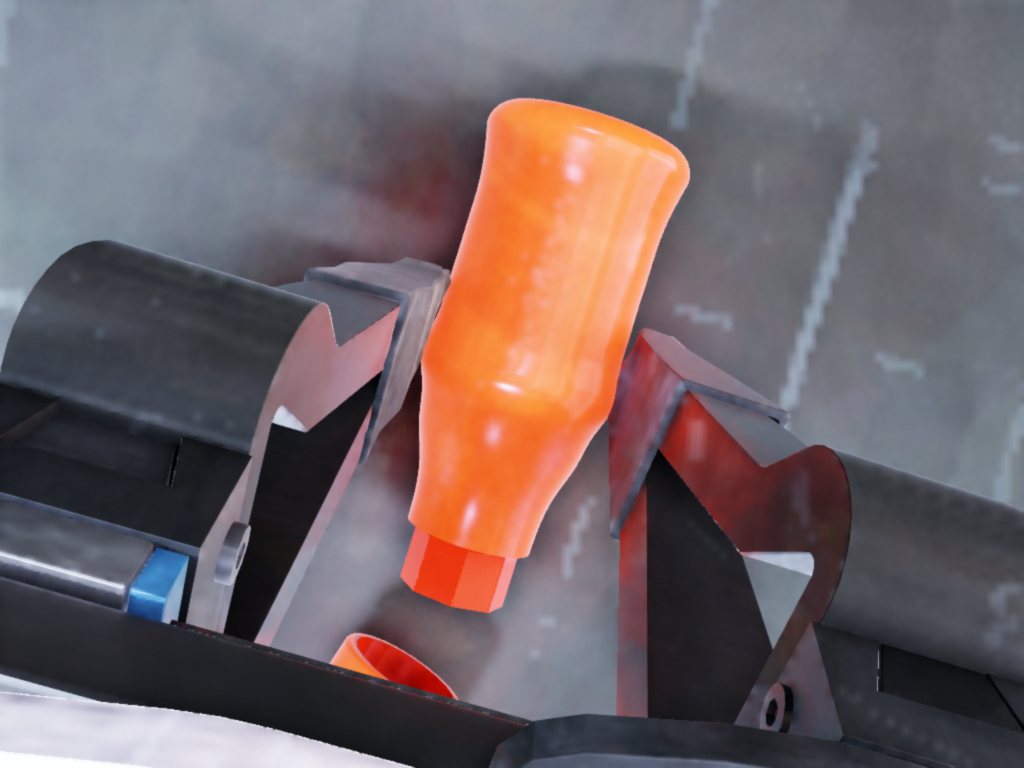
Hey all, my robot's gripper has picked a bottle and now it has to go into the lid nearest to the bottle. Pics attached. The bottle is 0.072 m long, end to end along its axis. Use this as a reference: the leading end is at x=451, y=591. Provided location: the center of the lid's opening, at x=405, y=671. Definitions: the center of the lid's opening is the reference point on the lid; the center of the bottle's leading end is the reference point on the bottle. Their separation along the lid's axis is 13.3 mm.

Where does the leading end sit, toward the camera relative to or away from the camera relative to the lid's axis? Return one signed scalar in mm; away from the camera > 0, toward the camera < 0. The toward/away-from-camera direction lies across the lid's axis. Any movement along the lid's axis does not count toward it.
1.3
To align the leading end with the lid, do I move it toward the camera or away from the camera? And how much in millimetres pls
1.3 mm toward
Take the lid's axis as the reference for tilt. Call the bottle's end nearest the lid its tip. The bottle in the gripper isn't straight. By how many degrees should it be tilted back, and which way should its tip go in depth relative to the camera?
6°, tip toward the camera
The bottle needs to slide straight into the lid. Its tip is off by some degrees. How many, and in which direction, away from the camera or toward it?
6 degrees, away from the camera.
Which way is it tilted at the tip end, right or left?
right
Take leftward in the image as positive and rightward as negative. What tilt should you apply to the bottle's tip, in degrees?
16°
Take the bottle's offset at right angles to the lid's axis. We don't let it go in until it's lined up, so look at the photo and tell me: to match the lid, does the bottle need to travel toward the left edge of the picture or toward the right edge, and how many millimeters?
Toward the right edge, 0.8 mm
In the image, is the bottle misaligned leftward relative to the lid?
Yes
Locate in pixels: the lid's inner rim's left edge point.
x=357, y=638
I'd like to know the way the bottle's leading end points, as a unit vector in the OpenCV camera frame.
[-0.30, 0.95, 0.07]
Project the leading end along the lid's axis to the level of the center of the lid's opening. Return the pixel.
x=402, y=666
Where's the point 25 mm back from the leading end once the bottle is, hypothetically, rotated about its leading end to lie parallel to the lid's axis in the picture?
x=542, y=451
